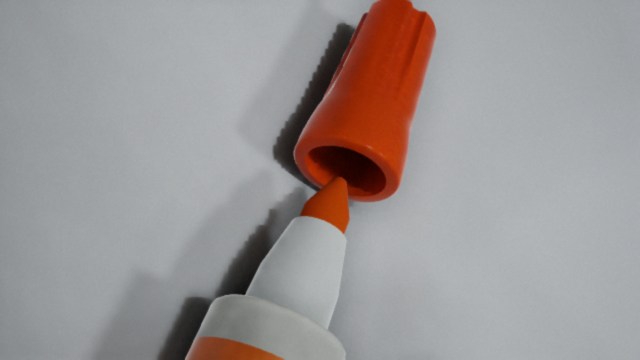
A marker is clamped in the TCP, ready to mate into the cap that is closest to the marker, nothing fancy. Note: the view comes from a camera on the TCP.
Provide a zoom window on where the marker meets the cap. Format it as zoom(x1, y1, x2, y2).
zoom(210, 70, 490, 350)
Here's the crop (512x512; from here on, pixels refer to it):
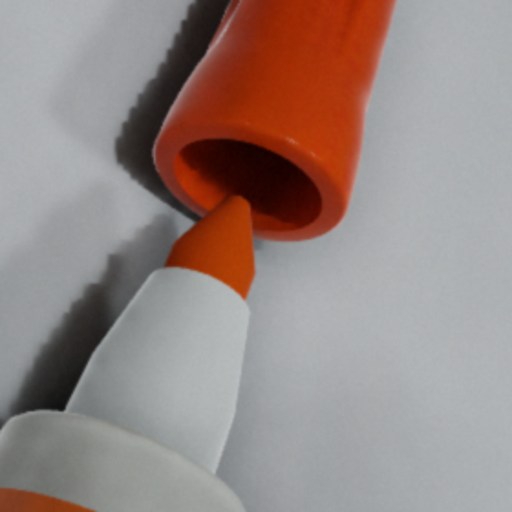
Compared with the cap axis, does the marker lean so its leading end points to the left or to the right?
right
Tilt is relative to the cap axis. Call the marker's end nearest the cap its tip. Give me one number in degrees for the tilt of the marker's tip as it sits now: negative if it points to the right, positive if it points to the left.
-2°
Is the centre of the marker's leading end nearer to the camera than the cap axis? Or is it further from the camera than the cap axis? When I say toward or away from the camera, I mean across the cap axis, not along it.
nearer
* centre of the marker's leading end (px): (240, 196)
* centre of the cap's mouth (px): (247, 186)
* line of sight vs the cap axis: 59°
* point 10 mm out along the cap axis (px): (203, 303)
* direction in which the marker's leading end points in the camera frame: [0.34, -0.80, 0.50]
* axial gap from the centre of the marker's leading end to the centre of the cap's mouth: 1.9 mm
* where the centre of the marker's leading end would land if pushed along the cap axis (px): (248, 174)
